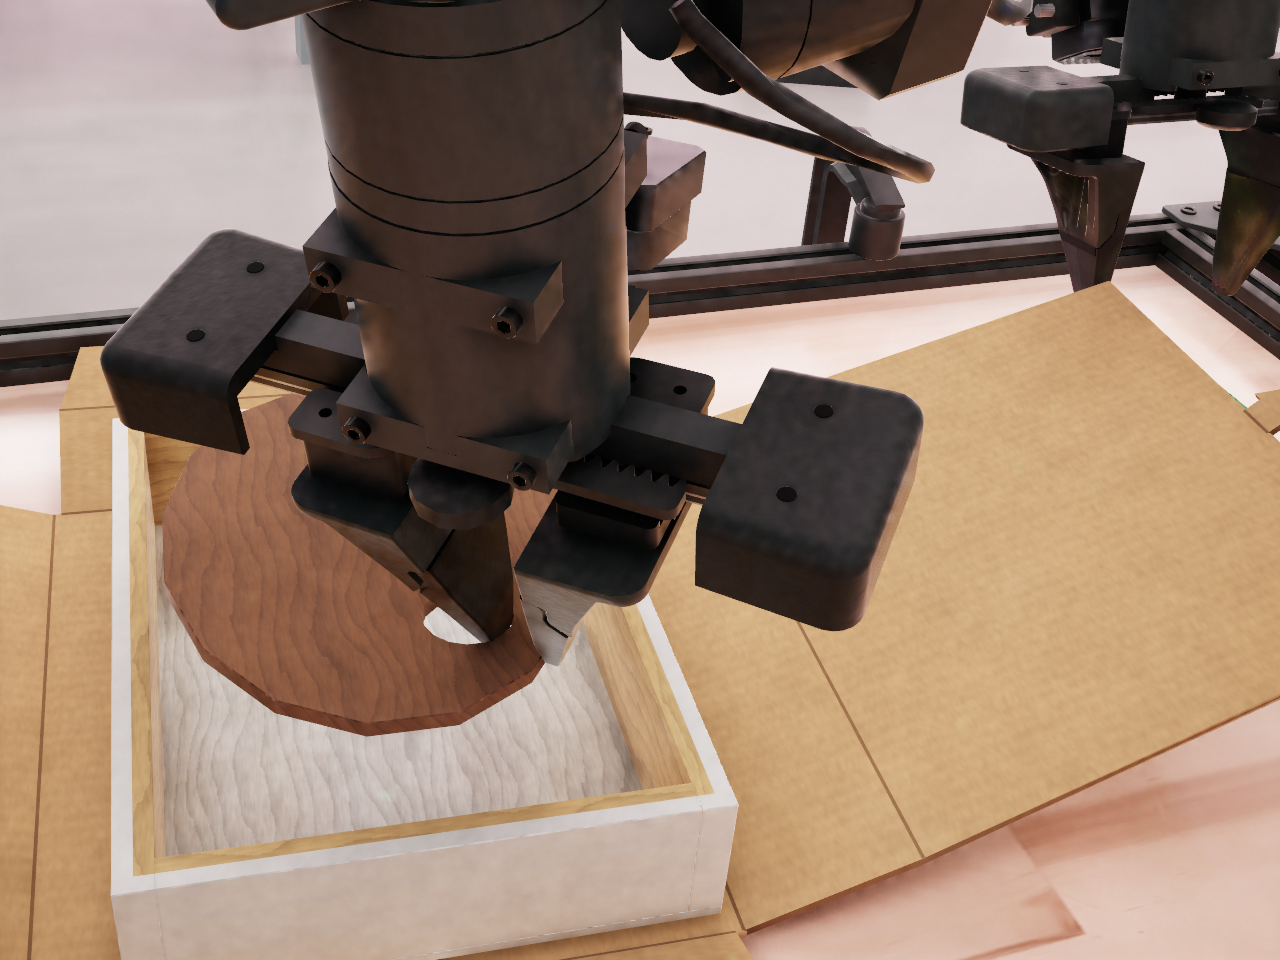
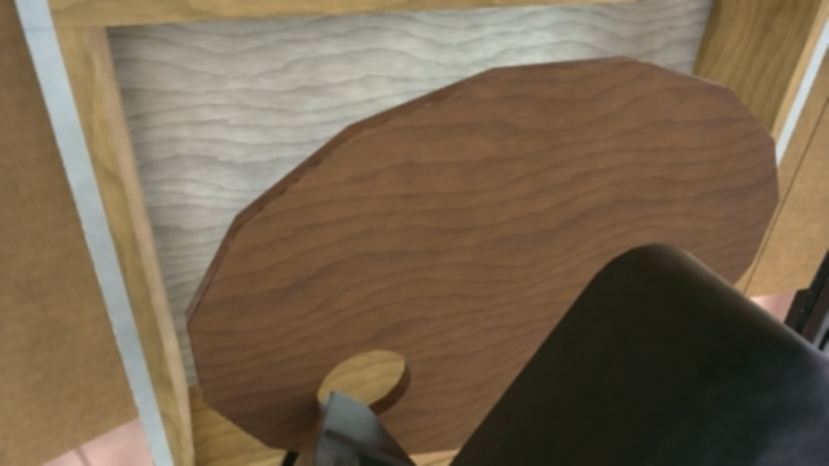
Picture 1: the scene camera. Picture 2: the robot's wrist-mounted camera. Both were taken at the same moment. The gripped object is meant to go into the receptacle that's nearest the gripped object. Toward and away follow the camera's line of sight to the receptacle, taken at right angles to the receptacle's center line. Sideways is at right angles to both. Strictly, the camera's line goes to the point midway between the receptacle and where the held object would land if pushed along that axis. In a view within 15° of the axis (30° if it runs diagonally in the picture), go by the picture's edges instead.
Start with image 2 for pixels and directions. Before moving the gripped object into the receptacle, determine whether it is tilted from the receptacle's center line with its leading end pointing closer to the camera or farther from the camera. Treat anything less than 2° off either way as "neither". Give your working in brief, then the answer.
If it were straight, the gripped object would be seen about 49° from end-on
It's seen about 49° from end-on
Its rear end leans 49 - 49 = 0°
=> neither

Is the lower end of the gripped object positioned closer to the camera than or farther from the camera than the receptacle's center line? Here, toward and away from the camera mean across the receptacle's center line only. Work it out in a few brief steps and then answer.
Image 2: leading end at (522, 278), receptacle at (499, 244)
Image 1: leading end at (371, 540), receptacle at (384, 585)
Let g be the gap along the axis, d the offset away from image 2's camera, and s the offset to the right in image 2
s ≈ -1.2 mm
In image 2 it looks 10.4 mm out along the axis: 0.71 g + 0.71 d = 10.4
In image 1 it looks -3.4 mm across the axis (right is positive): 0.7 d - 0.71 s = -3.4
Solving: g = 20.7 mm, d = -6.1 mm
=> Closer

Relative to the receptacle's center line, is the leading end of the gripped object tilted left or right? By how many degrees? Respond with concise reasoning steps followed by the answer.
Leading end at (522, 278)
10 mm back along its center line: (542, 301)
If it were straight, that would be at (542, 301)
The difference has a component of 0.7 px right
At about 4.07 px/mm, that's 0.7 / 4.07 = 0.2 mm
Its rear end leans asin(0.2 / 10) = 1° that way, so its leading end points left
=> Left, 1°

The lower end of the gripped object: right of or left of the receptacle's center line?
Left
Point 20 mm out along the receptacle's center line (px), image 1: (383, 531)
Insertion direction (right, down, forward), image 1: [-0.08, 0.82, 0.56]
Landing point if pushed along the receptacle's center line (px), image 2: (486, 235)
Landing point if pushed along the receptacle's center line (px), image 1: (372, 597)
